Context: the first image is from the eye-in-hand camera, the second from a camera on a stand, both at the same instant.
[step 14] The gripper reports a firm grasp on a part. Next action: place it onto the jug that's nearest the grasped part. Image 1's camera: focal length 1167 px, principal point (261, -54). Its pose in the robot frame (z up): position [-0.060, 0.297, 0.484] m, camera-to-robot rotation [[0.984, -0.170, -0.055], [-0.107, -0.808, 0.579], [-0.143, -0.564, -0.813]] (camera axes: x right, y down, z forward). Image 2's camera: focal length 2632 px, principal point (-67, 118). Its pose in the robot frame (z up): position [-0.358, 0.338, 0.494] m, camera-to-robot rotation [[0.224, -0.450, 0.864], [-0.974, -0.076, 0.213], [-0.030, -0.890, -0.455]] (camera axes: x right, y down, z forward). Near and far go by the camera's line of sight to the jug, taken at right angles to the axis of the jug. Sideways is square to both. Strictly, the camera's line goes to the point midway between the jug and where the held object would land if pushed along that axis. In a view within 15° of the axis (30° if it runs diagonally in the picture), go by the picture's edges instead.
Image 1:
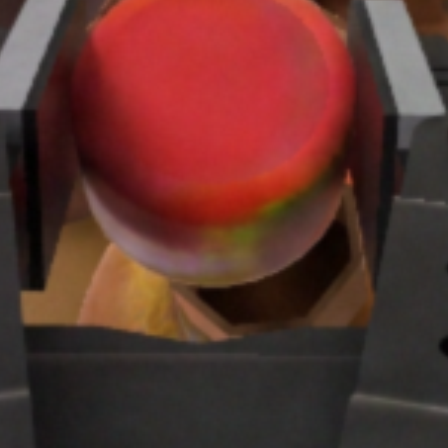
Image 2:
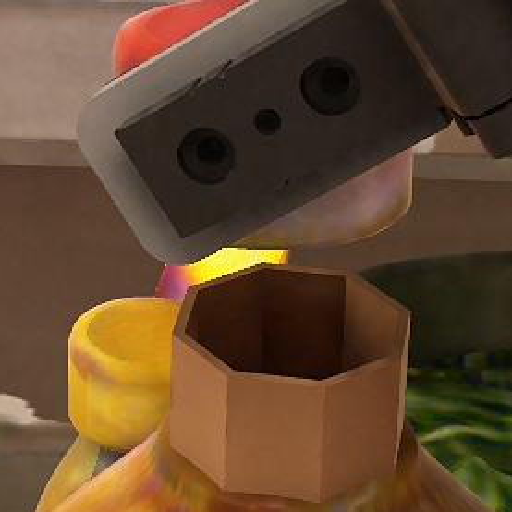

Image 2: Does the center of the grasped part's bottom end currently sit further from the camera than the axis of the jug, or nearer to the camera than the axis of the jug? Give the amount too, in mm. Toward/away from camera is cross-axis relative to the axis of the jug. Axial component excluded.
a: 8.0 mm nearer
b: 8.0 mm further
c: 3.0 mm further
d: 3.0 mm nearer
d
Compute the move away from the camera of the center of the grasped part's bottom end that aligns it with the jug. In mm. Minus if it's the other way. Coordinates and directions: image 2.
+3.0
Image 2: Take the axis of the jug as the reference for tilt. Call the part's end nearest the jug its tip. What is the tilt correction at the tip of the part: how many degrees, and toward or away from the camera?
10° away from the camera
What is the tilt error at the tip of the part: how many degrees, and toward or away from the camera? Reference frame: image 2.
10° toward the camera
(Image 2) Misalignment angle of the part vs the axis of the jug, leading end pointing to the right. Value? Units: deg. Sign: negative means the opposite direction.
+1
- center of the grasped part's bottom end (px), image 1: (215, 161)
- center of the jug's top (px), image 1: (262, 235)
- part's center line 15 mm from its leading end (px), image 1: (215, 106)
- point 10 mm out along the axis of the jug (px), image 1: (252, 209)
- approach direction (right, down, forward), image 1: [0.14, 0.56, 0.81]
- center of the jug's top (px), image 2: (292, 321)
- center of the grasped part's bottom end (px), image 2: (260, 202)
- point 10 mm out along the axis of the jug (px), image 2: (295, 251)
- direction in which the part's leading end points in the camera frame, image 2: [0.02, 0.96, 0.29]
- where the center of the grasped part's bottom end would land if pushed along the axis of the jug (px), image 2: (256, 332)
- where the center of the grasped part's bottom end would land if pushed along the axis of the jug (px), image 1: (236, 212)
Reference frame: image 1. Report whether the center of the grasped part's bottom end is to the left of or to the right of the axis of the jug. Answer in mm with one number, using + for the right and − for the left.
-2.2
